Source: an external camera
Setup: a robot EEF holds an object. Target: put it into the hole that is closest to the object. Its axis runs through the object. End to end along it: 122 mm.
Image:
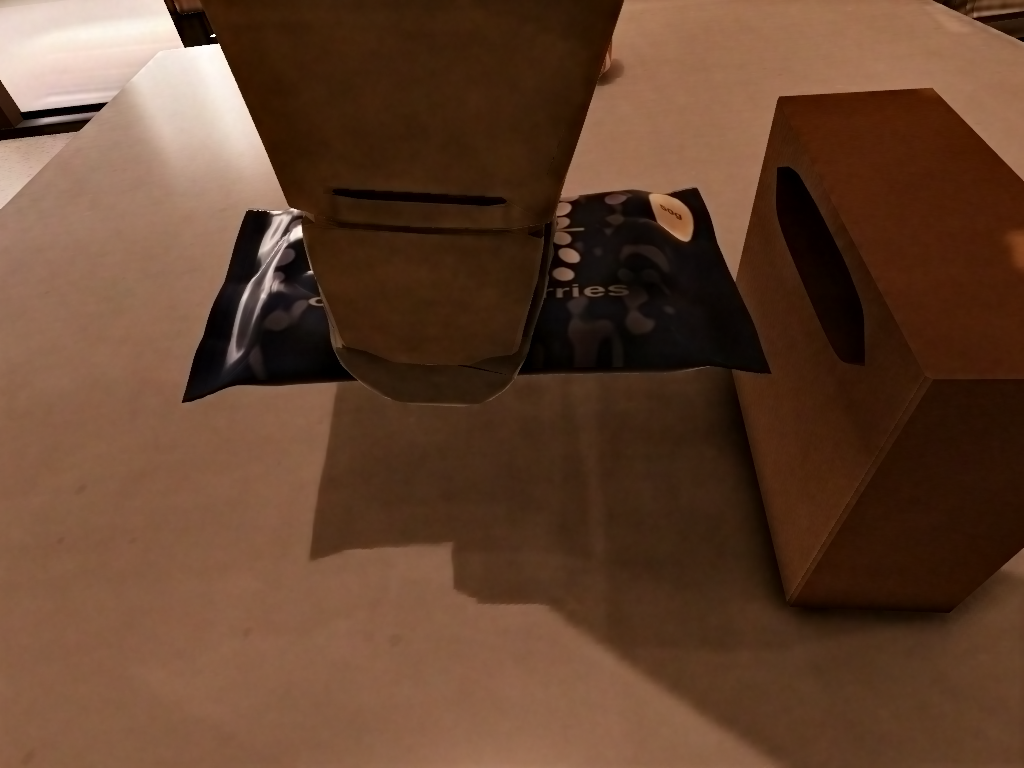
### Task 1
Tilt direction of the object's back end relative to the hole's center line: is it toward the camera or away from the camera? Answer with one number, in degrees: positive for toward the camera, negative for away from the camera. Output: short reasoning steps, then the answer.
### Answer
If it were straight, the object would be seen about 77° from end-on
It's seen about 72° from end-on
Its back end leans 77 - 72 = 5° toward the camera, so its leading end points away from the camera
Final answer: 5
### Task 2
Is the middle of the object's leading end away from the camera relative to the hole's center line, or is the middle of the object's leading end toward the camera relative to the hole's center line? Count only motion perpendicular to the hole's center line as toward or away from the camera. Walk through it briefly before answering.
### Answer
Leading end at (730,265), hole at (812,251)
Gap along the axis ≈ 15.0 mm
Pushed straight in, it lands at (800,263)
Its miss has a component of 11.4 px away from the camera
Scale that way ≈ 1.7 px/mm
Offset = 11.4 / 1.7 = 6.7 mm
Final answer: Away
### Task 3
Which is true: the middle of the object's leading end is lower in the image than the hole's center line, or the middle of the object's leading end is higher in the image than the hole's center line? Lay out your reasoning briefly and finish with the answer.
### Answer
Leading end at (730,265), hole at (812,251)
Gap along the axis ≈ 15.0 mm
Pushed straight in, it lands at (800,263)
Its miss has a component of 11.5 px down in the image
Scale that way ≈ 4.73 px/mm
Offset = 11.5 / 4.73 = 2.4 mm
Final answer: Lower
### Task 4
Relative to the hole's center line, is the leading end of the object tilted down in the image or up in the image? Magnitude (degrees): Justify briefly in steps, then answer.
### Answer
Leading end at (730,265)
50 mm back along its center line: (508,273)
If it were straight, that would be at (510,270)
The difference has a component of 2.2 px down in the image
At about 4.39 px/mm, that's 2.2 / 4.39 = 0.5 mm
Its back end leans asin(0.5 / 50) = 1° that way, so its leading end points up in the image
Final answer: Up, 1°
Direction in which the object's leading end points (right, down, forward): [1.00, -0.03, -0.04]
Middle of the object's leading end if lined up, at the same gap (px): (738,253)
